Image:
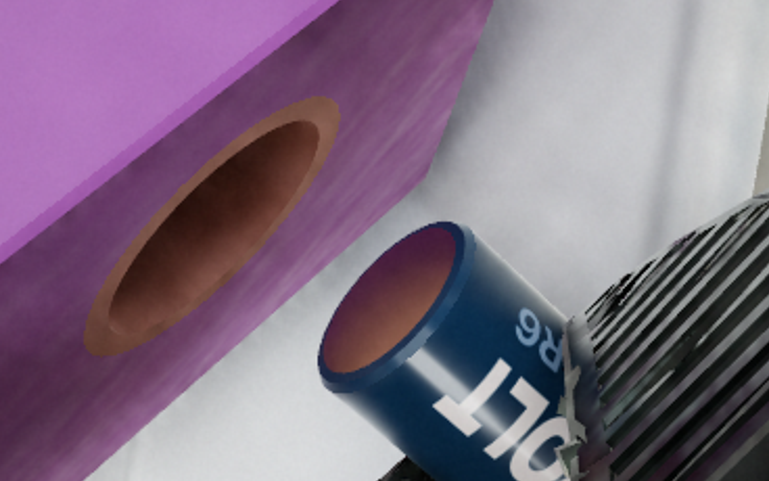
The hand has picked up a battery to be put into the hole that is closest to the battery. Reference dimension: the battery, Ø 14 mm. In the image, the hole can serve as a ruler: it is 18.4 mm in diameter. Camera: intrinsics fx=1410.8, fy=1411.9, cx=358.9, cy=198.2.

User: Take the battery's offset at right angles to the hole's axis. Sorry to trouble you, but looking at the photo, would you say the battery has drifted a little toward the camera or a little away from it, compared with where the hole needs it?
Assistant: away
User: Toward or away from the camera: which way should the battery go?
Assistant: Toward the camera
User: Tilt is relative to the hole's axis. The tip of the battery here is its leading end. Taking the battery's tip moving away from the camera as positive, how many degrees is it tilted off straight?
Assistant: -33°
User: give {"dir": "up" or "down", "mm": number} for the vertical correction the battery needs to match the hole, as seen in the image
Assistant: {"dir": "down", "mm": 4.4}
